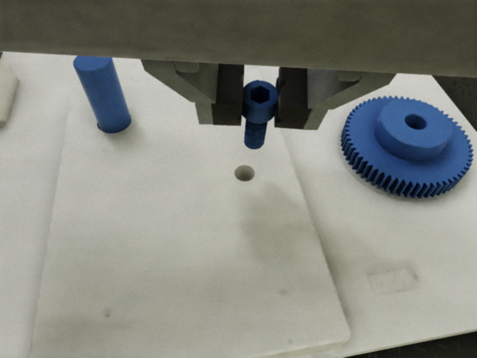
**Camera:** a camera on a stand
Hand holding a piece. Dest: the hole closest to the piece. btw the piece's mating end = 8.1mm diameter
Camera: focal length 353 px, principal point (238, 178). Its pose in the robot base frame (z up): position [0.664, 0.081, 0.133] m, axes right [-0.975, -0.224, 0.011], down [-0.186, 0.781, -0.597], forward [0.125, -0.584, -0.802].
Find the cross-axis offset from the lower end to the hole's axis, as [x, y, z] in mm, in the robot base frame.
[3.2, 0.8, 0.0]
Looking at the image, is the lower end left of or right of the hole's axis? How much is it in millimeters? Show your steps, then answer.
Lower end at (254, 141), hole at (244, 172)
Gap along the axis ≈ 21.0 mm
Pushed straight in, it lands at (251, 172)
Its miss has a component of 7.3 px right
Scale that way ≈ 2.22 px/mm
Offset = 7.3 / 2.22 = 3.3 mm
Final answer: Right, 3.3 mm
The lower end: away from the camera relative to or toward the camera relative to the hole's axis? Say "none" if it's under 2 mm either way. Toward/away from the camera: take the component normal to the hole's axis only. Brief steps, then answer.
Lower end at (254, 141), hole at (244, 172)
Gap along the axis ≈ 21.0 mm
Pushed straight in, it lands at (251, 172)
Its miss has a component of 0.5 px away from the camera
Scale that way ≈ 1.76 px/mm
Offset = 0.5 / 1.76 = 0.3 mm
Final answer: none
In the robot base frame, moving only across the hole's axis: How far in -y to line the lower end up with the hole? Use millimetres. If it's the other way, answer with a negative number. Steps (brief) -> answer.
Move right ≈ -3.3 mm, along [-0.99, -0.17, 0.00]
Move away from the camera ≈ -0.3 mm, along [0.17, -0.99, 0.00]
y: -3.3 × -0.17 + -0.3 × -0.99 = 0.9 mm
Final answer: -0.9
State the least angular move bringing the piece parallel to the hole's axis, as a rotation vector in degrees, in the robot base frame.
[9, 3, 0]
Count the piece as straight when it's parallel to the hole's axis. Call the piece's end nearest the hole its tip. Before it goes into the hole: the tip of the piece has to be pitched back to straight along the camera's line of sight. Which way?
Toward the lens
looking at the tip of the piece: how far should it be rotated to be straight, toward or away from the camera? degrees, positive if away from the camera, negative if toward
-9°
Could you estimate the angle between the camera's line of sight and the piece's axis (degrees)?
34°
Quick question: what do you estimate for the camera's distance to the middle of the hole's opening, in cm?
15.9 cm
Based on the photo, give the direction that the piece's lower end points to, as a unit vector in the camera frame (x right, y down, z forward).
[-0.03, 0.46, 0.89]
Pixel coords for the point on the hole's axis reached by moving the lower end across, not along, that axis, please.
(245, 141)
